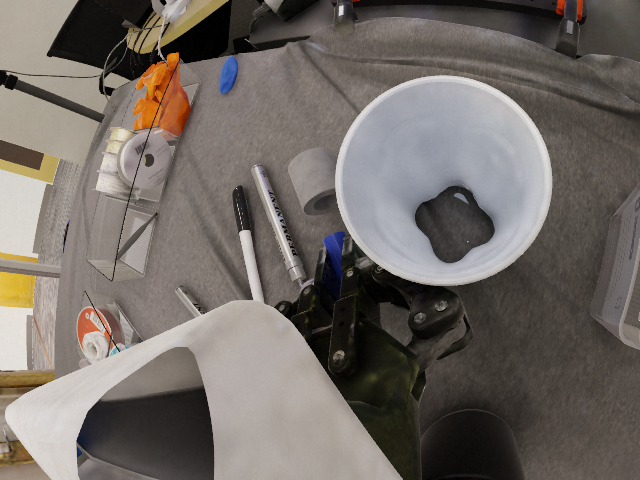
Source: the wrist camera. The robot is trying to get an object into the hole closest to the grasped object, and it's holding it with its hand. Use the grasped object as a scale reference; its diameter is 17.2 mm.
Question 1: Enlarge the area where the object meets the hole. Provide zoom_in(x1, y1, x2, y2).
zoom_in(270, 190, 370, 290)
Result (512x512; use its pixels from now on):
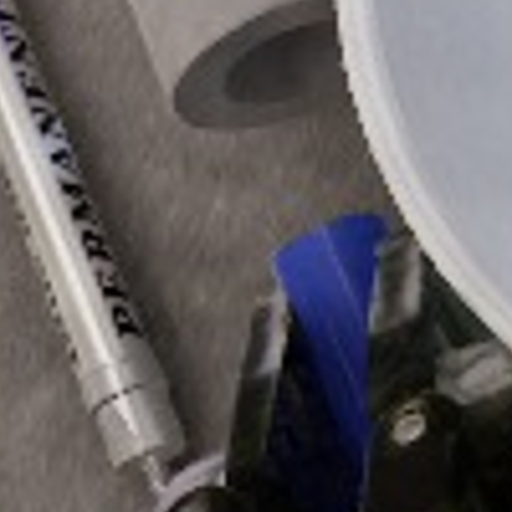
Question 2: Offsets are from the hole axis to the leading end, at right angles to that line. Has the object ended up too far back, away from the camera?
Yes
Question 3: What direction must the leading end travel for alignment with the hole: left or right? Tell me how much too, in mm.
5 mm right
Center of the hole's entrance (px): [296, 63]
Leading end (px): [324, 235]
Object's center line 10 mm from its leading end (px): [352, 301]
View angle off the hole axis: 65°
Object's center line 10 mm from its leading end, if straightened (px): [351, 300]
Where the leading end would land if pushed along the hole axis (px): [265, 90]
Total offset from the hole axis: 7 mm
